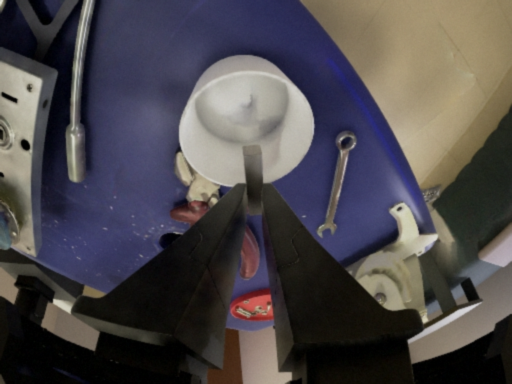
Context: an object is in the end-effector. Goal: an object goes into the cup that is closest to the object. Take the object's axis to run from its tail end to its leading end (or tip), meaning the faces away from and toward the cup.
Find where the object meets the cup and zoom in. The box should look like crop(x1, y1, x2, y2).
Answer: crop(160, 30, 380, 250)
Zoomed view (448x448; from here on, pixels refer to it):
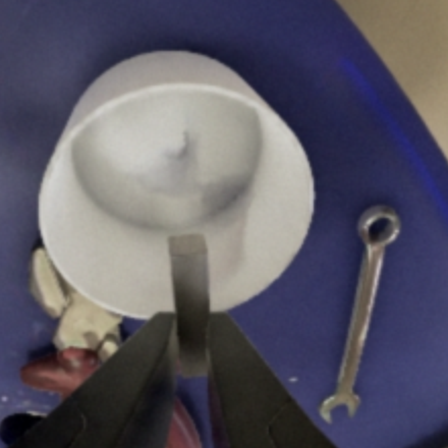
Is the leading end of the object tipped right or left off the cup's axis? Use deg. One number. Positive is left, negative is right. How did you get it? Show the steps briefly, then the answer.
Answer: Leading end at x=189, y=300
10 mm back along its center line: x=194, y=332
If it were straight, that would be at x=194, y=333
The difference has a component of 0.5 px right
At about 5.15 px/mm, that's 0.5 / 5.15 = 0.1 mm
Its tail end leans asin(0.1 / 10) = 1° that way, so its leading end points left
Answer: +1
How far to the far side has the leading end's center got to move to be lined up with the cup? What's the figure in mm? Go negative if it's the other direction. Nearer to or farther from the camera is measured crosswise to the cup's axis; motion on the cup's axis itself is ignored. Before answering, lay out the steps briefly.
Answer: Leading end at x=189, y=300, cup at x=178, y=218
Gap along the axis ≈ 24.1 mm
Pushed straight in, it lands at x=180, y=237
Its miss has a component of 18.7 px to the far side
Scale that way ≈ 3.47 px/mm
Offset = 18.7 / 3.47 = 5.4 mm
Answer: -5.4
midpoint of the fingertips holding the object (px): x=197, y=323
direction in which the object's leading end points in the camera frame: [-0.11, -0.67, 0.73]
